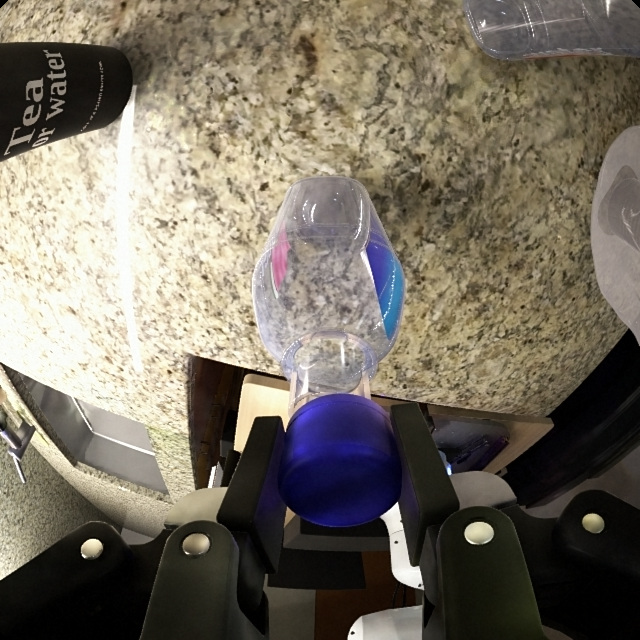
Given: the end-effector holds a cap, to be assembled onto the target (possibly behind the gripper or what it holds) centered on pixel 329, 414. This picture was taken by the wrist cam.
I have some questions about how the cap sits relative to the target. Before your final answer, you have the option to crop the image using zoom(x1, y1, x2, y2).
zoom(230, 360, 420, 550)
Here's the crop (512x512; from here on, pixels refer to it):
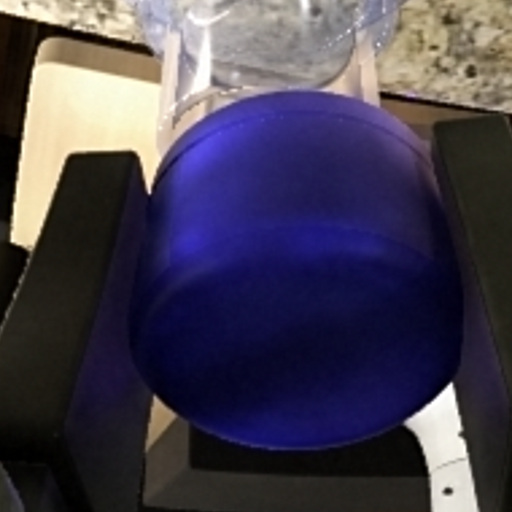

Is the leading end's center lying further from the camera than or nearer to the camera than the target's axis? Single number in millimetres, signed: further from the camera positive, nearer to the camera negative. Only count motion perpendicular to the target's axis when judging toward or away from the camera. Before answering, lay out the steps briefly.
Leading end at (296, 213), target at (269, 146)
Gap along the axis ≈ 8.5 mm
Pushed straight on, it lands at (295, 147)
Its miss has a component of 1.5 px further from the camera
Scale that way ≈ 4.94 px/mm
Offset = 1.5 / 4.94 = 0.3 mm
=> 0.3

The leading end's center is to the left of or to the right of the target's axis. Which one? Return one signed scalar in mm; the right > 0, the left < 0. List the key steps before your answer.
Leading end at (296, 213), target at (269, 146)
Gap along the axis ≈ 8.5 mm
Pushed straight on, it lands at (295, 147)
Its miss has a component of 25.8 px to the right
Scale that way ≈ 9.05 px/mm
Offset = 25.8 / 9.05 = 2.9 mm
=> 2.9

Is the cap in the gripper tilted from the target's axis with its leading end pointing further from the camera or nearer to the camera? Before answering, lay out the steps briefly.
If it were straight, the cap would be seen about 61° from end-on
It's seen about 39° from end-on
Its back end leans 61 - 39 = 22° nearer to the camera, so its leading end points further from the camera
=> Further
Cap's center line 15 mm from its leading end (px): (300, 313)
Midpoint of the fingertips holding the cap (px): (296, 213)
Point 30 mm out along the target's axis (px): (267, 408)
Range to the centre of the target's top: 9.3 cm
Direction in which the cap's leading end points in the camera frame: [0.03, -0.28, 0.96]
